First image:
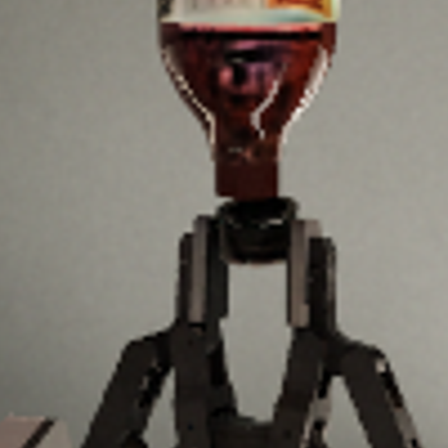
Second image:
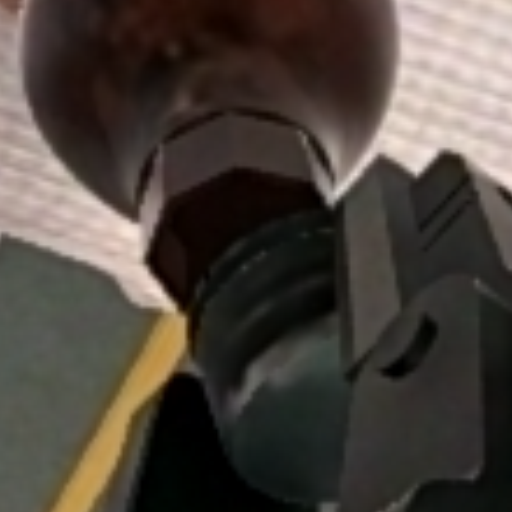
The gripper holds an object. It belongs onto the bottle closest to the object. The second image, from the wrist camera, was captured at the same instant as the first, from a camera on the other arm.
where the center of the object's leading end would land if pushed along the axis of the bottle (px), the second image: (305, 275)
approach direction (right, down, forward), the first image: [0.03, -0.98, -0.17]
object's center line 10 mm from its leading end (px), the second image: (342, 370)
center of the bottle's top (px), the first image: (246, 193)
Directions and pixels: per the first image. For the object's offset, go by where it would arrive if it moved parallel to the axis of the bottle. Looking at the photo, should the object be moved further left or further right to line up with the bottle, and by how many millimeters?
Further left, 3.6 mm
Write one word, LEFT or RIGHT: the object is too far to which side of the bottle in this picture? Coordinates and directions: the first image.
RIGHT
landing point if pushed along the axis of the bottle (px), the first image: (256, 189)
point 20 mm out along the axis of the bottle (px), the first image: (247, 249)
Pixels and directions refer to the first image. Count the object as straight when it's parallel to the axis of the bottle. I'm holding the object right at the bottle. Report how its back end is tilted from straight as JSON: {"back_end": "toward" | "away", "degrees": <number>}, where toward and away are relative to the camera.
{"back_end": "away", "degrees": 7}
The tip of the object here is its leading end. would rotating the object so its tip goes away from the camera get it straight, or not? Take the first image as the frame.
yes
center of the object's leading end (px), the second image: (314, 310)
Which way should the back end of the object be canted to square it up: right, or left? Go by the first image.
It should be canted left.
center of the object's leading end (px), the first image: (257, 207)
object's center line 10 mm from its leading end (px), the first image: (259, 234)
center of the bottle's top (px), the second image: (247, 252)
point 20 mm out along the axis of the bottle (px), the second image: (268, 367)
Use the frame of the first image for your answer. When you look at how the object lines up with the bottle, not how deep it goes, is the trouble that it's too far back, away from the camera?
Yes
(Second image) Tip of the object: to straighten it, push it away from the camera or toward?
Away
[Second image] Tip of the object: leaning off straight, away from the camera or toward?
Toward
